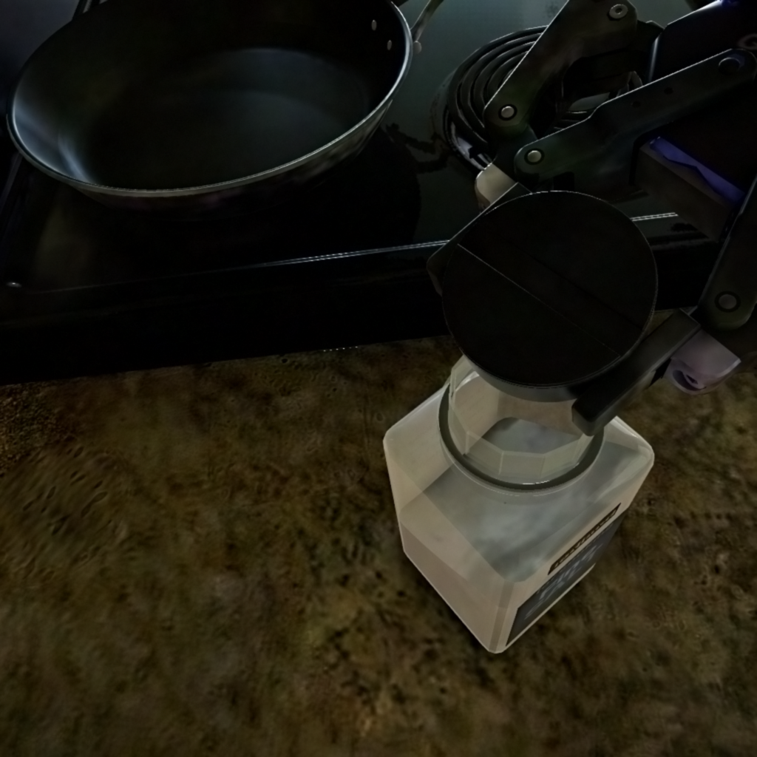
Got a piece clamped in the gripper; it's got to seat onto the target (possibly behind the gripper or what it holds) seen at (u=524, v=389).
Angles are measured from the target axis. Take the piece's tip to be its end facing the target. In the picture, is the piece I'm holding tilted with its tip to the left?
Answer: No

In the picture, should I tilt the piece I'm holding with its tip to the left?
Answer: Yes

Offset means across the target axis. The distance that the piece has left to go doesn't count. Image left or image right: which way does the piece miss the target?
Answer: Image right

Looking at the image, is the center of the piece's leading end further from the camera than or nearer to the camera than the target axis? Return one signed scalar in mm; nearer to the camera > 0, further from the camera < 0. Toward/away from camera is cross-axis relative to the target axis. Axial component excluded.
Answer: -10.2

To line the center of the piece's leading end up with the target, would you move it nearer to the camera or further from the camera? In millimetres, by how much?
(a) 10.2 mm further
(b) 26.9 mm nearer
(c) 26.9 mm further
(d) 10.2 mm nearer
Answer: d

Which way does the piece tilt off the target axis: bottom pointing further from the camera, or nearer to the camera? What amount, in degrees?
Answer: 20 degrees further

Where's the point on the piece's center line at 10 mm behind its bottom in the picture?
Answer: x=546, y=297

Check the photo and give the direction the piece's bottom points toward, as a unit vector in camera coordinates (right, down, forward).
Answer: [0.32, 0.26, 0.91]

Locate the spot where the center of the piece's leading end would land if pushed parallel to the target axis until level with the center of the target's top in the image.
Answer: x=538, y=365
